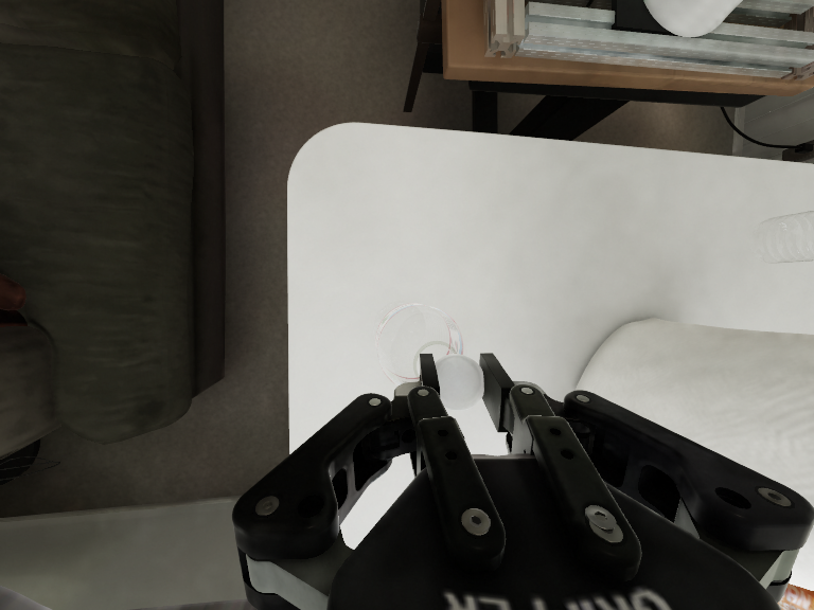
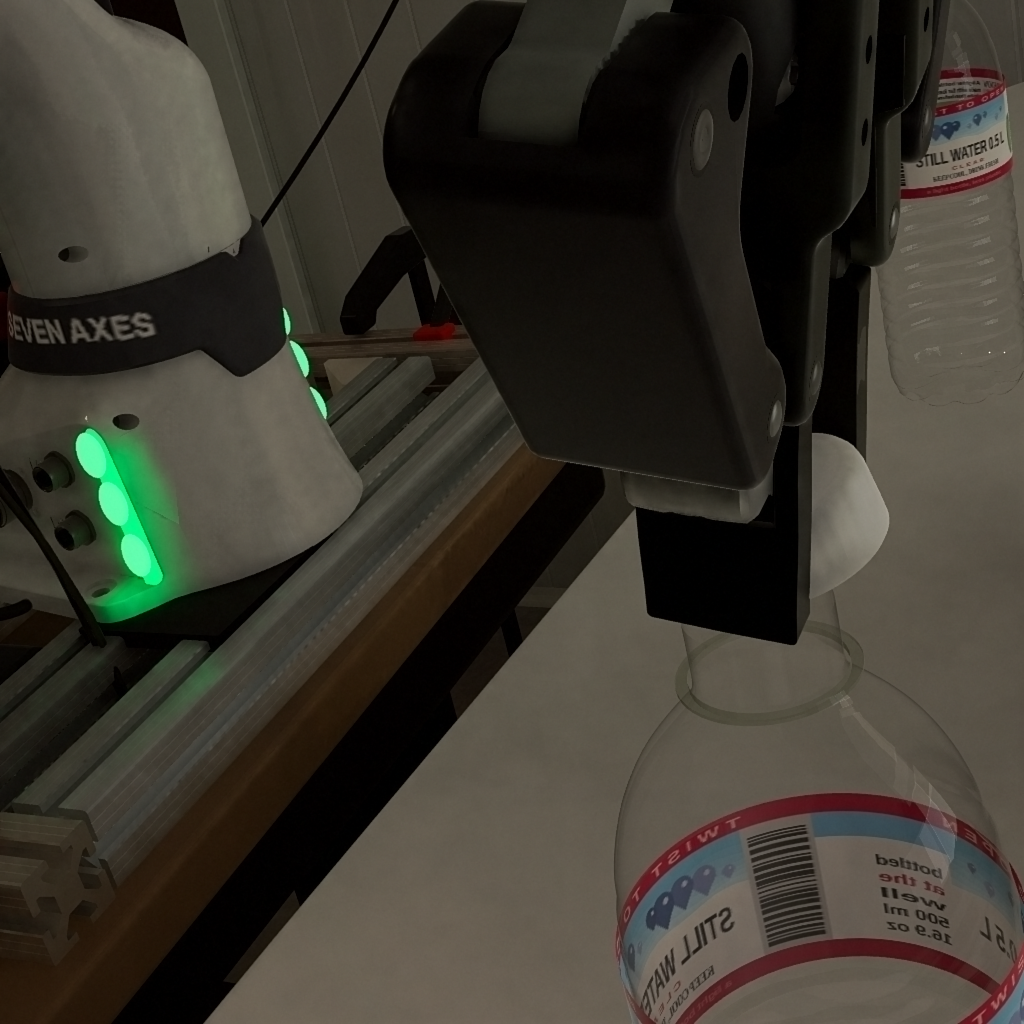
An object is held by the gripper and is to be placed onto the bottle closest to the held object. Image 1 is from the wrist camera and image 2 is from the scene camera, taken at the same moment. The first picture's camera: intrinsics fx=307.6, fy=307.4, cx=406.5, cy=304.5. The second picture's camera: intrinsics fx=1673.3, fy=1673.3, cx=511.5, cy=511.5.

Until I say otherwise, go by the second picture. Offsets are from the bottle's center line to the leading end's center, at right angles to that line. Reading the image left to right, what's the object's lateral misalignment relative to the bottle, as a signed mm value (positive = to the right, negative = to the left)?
+6.8 mm

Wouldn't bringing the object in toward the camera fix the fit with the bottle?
Yes

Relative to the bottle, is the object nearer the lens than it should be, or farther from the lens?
Farther

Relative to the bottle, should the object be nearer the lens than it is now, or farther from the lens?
Nearer

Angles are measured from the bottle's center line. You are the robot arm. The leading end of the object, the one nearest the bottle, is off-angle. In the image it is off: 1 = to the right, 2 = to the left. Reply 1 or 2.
1

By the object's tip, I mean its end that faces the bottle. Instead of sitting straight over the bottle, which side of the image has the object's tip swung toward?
Right

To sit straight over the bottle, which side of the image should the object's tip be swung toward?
Left

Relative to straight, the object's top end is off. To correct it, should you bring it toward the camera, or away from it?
away
